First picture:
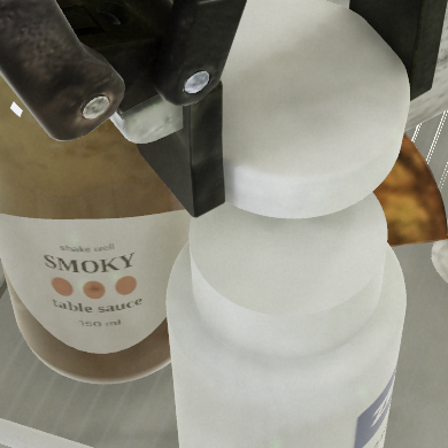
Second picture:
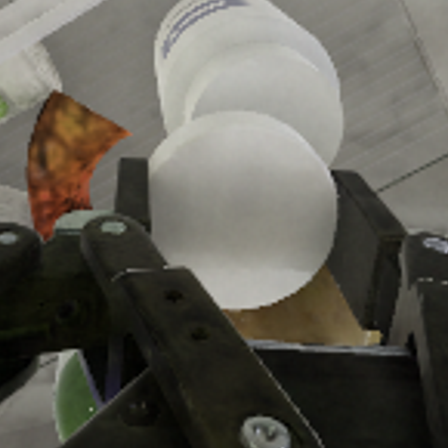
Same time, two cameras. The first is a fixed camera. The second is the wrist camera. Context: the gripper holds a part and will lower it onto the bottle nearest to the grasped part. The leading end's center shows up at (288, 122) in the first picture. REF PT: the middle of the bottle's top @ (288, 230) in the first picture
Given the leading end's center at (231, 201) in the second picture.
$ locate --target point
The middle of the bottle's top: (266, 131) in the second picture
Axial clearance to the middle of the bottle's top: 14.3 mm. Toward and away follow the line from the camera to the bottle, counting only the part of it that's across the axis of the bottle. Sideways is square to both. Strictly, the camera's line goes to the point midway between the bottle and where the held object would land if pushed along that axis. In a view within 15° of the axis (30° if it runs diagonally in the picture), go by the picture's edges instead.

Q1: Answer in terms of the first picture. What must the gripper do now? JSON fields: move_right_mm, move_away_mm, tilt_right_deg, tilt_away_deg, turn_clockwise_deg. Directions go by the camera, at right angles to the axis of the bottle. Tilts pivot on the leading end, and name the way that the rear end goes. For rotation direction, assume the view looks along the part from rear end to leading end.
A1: {"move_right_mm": 0.5, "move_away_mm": -17.1, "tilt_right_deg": -3, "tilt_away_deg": 3, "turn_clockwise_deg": 0}
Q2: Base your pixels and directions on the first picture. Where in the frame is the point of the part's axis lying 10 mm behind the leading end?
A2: (292, 93)
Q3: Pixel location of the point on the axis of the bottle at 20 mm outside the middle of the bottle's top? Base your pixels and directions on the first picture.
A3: (290, 172)
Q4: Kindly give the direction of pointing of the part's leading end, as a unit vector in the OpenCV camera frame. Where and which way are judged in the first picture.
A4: [-0.15, 0.56, 0.82]
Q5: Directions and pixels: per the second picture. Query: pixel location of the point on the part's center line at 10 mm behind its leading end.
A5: (237, 216)
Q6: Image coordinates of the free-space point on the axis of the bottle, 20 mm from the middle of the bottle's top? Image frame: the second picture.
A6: (282, 159)
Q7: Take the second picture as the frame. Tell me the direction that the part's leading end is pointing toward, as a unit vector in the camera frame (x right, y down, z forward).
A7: [-0.01, -0.28, 0.96]
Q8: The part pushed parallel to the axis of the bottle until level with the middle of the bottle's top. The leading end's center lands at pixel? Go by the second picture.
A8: (223, 178)
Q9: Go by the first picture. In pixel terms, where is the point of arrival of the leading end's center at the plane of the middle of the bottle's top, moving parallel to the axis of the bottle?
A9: (288, 164)
